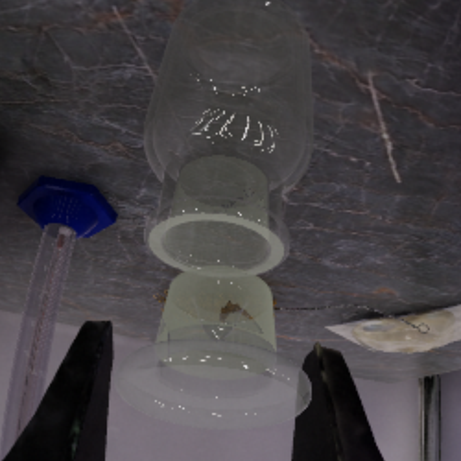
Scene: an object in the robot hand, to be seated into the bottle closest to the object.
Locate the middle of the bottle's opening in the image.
[215, 249]
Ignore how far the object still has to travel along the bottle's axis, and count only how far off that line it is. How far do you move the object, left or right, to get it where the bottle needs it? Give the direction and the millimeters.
2.1 mm left
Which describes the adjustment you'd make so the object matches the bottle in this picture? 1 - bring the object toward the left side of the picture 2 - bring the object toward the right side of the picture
1
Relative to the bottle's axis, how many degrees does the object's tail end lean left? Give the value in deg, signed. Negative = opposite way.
-0.3
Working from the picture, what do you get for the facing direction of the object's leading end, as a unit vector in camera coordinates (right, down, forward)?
[0.06, -0.86, 0.50]
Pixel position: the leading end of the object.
[220, 297]
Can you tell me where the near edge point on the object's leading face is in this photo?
[224, 265]
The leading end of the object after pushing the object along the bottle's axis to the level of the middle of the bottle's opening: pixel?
[225, 244]
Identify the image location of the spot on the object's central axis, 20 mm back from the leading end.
[212, 383]
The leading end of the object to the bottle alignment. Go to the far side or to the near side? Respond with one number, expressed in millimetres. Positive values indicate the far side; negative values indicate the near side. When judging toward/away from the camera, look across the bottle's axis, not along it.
+2.8
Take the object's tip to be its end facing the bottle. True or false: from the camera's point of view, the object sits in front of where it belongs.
True
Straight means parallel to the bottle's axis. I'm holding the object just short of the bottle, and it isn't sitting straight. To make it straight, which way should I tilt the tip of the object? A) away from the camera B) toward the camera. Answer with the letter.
B
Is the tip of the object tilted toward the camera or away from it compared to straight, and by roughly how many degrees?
Away from the camera, 12.2°
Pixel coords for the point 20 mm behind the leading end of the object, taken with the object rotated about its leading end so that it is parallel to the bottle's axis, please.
[211, 389]
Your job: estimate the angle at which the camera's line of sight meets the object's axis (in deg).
56.6°
